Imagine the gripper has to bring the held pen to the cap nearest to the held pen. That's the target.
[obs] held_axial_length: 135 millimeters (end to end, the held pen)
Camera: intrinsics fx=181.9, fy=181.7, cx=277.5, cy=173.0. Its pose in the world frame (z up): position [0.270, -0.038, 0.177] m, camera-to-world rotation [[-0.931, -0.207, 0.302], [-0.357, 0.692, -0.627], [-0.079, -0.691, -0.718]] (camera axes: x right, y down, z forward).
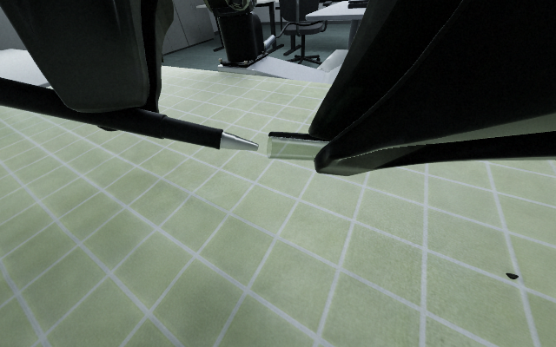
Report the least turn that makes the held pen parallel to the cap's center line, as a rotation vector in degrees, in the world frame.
[-4, 3, 7]
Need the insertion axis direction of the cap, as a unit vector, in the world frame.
[-0.82, -0.50, -0.30]
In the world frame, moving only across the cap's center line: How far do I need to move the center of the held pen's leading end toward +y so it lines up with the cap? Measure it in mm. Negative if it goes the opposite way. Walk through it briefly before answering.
Move toward the bottom of the picture ≈ -0.3 mm, along [-0.10, 0.63, -0.77]
Move further from the camera ≈ -0.2 mm, along [0.57, -0.60, -0.56]
y: -0.3 × 0.63 + -0.2 × -0.6 = -0.1 mm
Answer: -0.1
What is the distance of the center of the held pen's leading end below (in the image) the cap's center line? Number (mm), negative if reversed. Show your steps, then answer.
Leading end at [258, 147], cap at [269, 147]
Gap along the axis ≈ 4.9 mm
Pushed straight in, it lands at [269, 148]
Its miss has a component of 0.8 px toward the bottom of the picture
Scale that way ≈ 2.29 px/mm
Offset = 0.8 / 2.29 = 0.3 mm
Answer: 0.3
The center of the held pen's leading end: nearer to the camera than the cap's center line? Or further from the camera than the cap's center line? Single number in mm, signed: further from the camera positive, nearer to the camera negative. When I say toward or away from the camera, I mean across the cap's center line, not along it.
0.2
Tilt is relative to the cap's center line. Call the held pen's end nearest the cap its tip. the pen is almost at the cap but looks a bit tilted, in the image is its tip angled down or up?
its tip is angled down.
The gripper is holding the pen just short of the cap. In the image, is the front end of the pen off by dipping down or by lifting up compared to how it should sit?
down
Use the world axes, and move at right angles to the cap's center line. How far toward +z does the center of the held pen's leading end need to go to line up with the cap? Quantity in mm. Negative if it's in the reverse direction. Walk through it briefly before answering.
Move toward the bottom of the picture ≈ -0.3 mm, along [-0.10, 0.63, -0.77]
Move further from the camera ≈ -0.2 mm, along [0.57, -0.60, -0.56]
z: -0.3 × -0.77 + -0.2 × -0.56 = 0.3 mm
Answer: 0.3
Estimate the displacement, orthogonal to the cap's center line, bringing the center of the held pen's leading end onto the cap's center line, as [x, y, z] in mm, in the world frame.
[-0.1, -0.1, 0.4]
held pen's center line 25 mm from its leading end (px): [196, 134]
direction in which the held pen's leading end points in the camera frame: [0.95, 0.18, 0.24]
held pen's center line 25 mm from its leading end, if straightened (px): [195, 143]
